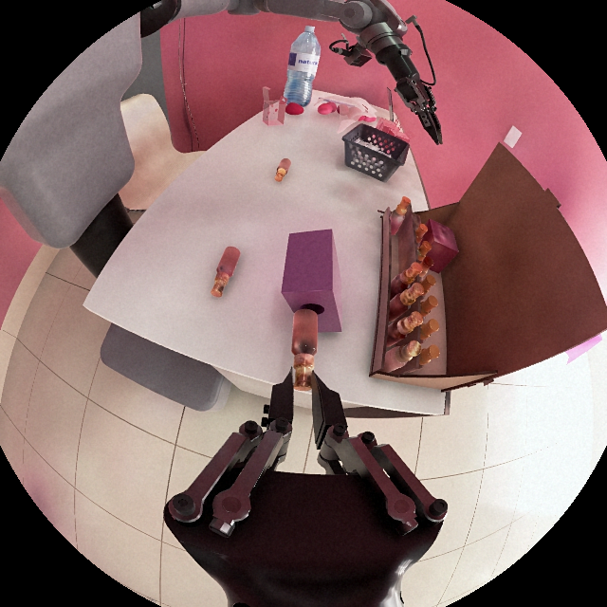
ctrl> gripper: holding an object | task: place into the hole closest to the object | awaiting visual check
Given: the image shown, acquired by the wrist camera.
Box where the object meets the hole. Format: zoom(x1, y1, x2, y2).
zoom(230, 260, 380, 410)
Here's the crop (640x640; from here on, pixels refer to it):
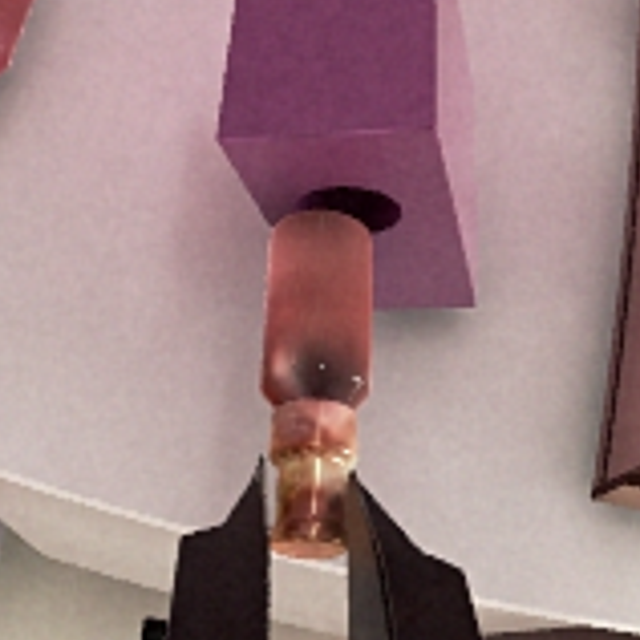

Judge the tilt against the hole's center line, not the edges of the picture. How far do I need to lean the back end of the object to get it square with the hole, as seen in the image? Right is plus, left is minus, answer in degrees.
-1.5°

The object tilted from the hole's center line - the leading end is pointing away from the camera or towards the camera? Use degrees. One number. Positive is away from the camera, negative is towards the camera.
7.5

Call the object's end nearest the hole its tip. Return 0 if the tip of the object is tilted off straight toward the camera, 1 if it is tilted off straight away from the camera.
1

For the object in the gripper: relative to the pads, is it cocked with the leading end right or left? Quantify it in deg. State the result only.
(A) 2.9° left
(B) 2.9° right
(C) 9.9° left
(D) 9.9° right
A
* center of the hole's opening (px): [348, 212]
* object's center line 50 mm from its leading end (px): [310, 497]
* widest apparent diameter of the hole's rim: 108 px
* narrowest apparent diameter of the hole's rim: 48 px
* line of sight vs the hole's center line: 64.1°
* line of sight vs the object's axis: 57.9°
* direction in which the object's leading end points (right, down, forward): [0.04, -0.82, 0.57]
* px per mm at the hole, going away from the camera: 2.4
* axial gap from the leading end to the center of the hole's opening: 4 mm
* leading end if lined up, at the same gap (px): [347, 229]
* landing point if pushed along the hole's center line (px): [322, 216]
